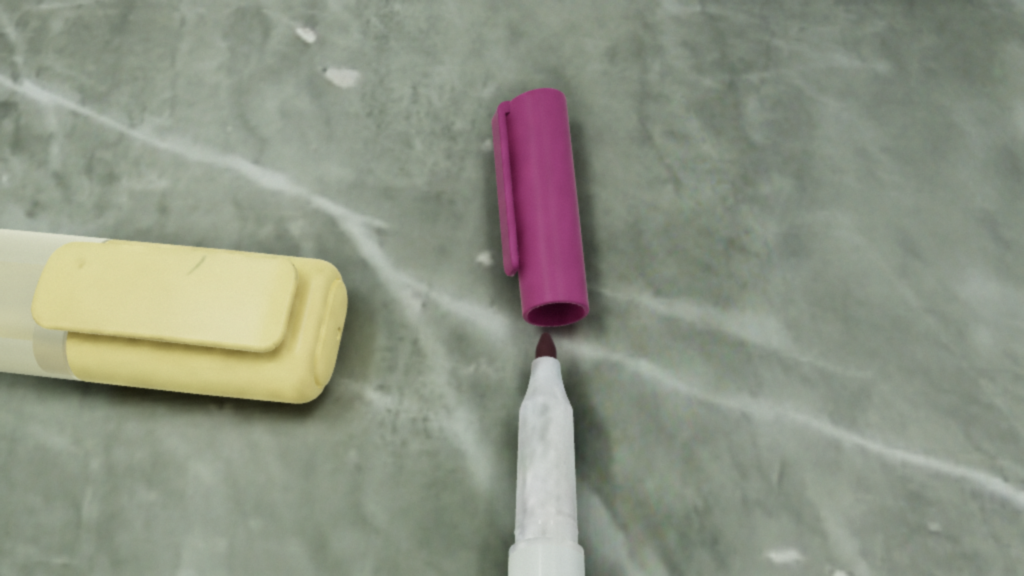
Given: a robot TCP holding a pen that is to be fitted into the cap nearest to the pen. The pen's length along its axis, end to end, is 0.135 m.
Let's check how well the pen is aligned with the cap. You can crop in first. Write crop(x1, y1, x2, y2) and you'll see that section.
crop(350, 240, 670, 560)
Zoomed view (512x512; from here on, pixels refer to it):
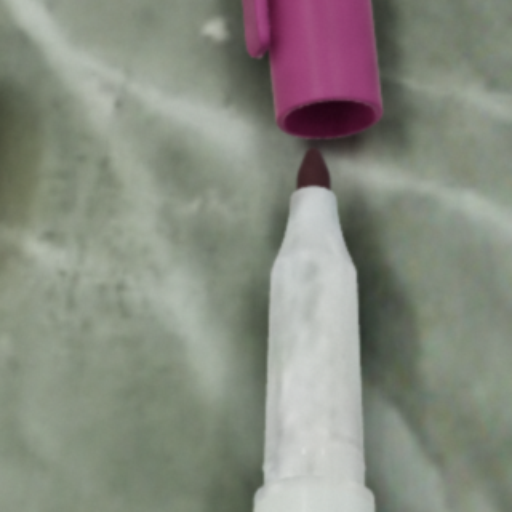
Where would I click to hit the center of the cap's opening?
(329,119)
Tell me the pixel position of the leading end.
(313,149)
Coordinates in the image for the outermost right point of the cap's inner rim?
(376,114)
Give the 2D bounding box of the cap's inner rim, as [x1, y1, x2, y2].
[283, 100, 375, 137]
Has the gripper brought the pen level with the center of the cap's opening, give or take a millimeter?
No
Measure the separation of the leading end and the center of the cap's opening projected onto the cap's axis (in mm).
4.5
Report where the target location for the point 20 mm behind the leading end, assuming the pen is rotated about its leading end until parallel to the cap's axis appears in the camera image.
(333,351)
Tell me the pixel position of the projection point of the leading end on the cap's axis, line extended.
(334,160)
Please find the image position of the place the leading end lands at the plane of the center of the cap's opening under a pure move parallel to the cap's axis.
(309,107)
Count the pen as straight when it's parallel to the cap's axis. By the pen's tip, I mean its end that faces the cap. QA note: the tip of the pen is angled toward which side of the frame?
Right
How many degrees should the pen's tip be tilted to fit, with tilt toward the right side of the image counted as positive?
-4.5°
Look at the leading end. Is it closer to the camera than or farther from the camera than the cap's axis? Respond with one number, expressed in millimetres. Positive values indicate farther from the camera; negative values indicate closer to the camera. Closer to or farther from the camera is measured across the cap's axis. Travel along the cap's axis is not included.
-3.5
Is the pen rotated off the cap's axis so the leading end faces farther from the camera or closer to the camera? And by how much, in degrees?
13.6° farther
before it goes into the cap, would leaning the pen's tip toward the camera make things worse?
no
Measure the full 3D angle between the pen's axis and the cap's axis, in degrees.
14.3
